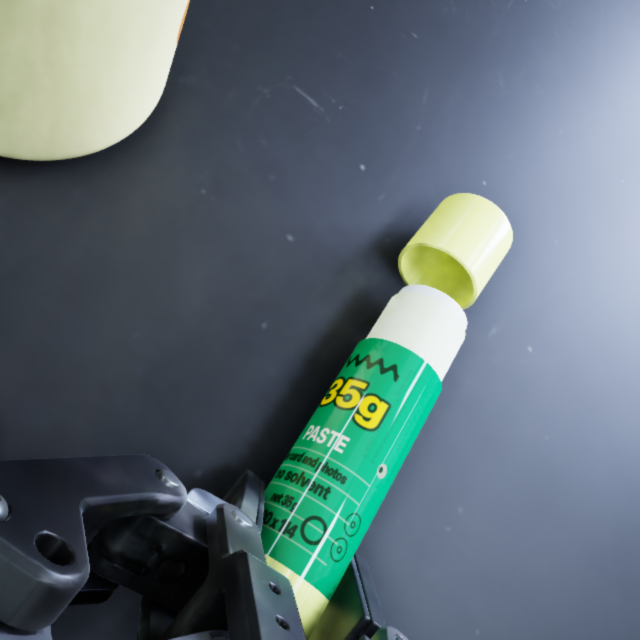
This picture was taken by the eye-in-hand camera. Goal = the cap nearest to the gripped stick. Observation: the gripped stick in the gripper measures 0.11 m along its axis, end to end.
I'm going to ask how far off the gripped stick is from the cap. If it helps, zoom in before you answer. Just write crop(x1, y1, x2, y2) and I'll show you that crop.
crop(190, 250, 560, 620)
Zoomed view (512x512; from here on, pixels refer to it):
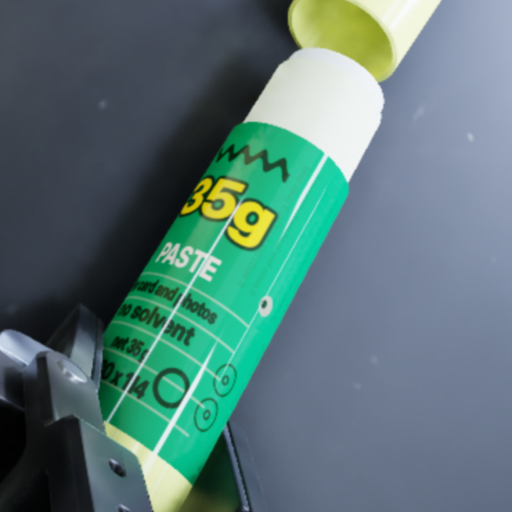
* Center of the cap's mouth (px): (340, 39)

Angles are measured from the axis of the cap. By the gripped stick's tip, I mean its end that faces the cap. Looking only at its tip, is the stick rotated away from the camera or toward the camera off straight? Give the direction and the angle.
Toward the camera, 3°
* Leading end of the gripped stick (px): (335, 82)
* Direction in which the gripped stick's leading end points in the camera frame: [0.51, -0.74, 0.44]
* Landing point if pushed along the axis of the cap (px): (360, 47)

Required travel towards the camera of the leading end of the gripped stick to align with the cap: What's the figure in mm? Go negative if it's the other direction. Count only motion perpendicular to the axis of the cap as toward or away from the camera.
-1.7

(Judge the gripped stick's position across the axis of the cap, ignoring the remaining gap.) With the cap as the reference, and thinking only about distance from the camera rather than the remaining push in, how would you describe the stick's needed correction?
Further from the camera
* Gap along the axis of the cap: 12.8 mm
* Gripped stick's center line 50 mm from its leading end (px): (235, 255)

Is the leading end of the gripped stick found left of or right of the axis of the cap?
Right

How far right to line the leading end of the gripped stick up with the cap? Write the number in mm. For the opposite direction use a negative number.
-5.2
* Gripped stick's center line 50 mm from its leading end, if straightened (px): (222, 240)
